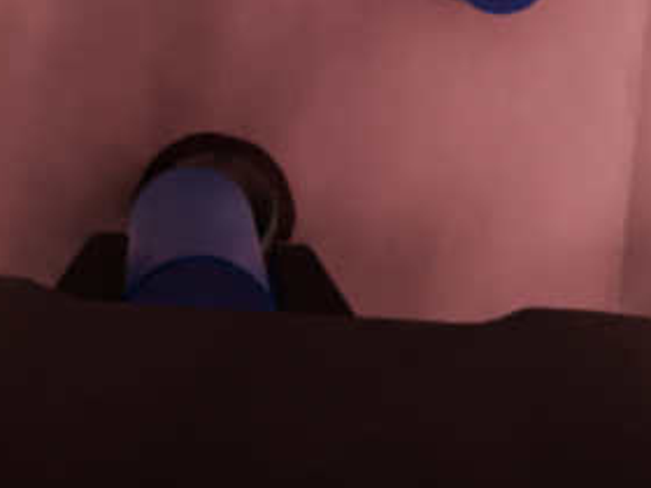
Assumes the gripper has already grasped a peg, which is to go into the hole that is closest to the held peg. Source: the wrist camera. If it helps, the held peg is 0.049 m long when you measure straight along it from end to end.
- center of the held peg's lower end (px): [191, 224]
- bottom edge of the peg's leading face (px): [191, 285]
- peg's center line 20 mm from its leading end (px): [193, 261]
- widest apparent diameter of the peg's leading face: 123 px
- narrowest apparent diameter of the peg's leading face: 120 px

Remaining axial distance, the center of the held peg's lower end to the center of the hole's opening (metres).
Unclear when looking along the axis: roughly 0.000 to 0.021 m. A side view would settle it.
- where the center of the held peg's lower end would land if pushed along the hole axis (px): [190, 215]
